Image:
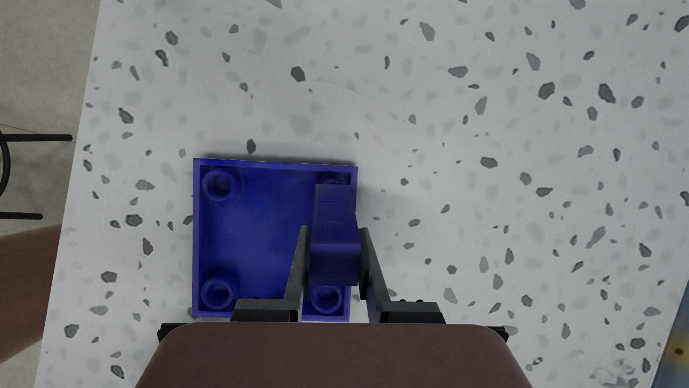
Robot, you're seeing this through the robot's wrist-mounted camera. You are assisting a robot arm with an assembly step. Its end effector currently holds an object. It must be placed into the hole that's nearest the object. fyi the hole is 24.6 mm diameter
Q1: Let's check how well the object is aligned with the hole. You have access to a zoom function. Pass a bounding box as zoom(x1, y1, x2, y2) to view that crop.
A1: zoom(300, 150, 400, 250)
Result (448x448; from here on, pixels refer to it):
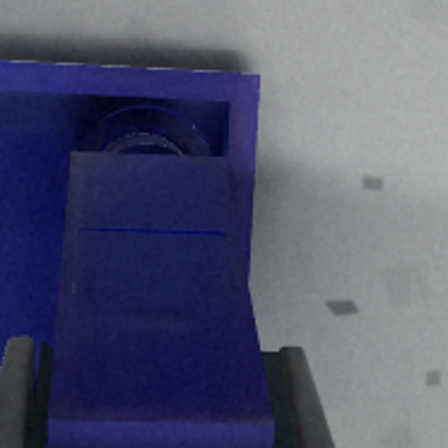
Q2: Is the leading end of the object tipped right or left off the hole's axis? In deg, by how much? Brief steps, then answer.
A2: Leading end at [142, 176]
50 mm back along its center line: [146, 277]
If it were straight, that would be at [137, 199]
The difference has a component of 8.2 px right
At about 5.52 px/mm, that's 8.2 / 5.52 = 1.5 mm
Its back end leans asin(1.5 / 50) = 2° that way, so its leading end points left
So: 2 deg left
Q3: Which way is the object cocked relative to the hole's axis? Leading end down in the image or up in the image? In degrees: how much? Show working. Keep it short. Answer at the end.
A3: Leading end at [142, 176]
50 mm back along its center line: [146, 277]
If it were straight, that would be at [137, 199]
The difference has a component of 78.8 px down in the image
At about 5.48 px/mm, that's 78.8 / 5.48 = 14.4 mm
Its back end leans asin(14.4 / 50) = 17° that way, so its leading end points up in the image
So: 17 deg up
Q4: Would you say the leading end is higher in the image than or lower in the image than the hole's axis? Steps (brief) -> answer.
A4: Leading end at [142, 176], hole at [143, 181]
Gap along the axis ≈ 14.4 mm
Pushed straight in, it lands at [143, 171]
Its miss has a component of 9.6 px up in the image
Scale that way ≈ 4.45 px/mm
Offset = 9.6 / 4.45 = 2.2 mm
So: higher
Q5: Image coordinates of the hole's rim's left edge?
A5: [87, 181]
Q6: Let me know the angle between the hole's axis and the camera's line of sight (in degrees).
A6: 5
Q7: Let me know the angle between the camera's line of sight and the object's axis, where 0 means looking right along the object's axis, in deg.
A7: 21
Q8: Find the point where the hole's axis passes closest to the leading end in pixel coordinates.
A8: [142, 186]
